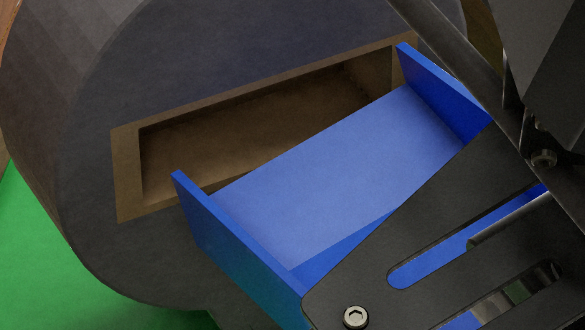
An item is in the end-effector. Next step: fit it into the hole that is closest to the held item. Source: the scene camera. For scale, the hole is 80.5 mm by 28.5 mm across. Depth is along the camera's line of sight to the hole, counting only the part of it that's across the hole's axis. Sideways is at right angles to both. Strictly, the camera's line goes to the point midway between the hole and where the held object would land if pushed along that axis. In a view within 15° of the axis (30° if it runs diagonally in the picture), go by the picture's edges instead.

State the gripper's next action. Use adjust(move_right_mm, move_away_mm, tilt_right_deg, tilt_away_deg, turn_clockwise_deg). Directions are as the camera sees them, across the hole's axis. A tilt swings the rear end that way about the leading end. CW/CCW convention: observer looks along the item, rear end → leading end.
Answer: adjust(-3.8, 0.6, -6, 7, 11)
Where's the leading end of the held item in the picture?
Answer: (299, 142)
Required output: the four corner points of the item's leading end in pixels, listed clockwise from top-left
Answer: (169, 173), (403, 40), (424, 113), (196, 245)
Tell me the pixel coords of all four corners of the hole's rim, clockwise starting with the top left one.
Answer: (138, 128), (392, 44), (390, 122), (143, 207)
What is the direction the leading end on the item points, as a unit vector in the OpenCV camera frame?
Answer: [-0.45, -0.44, 0.77]
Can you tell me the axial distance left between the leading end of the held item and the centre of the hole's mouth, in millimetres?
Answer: 13.8 mm
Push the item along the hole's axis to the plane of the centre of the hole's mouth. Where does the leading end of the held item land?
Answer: (277, 116)
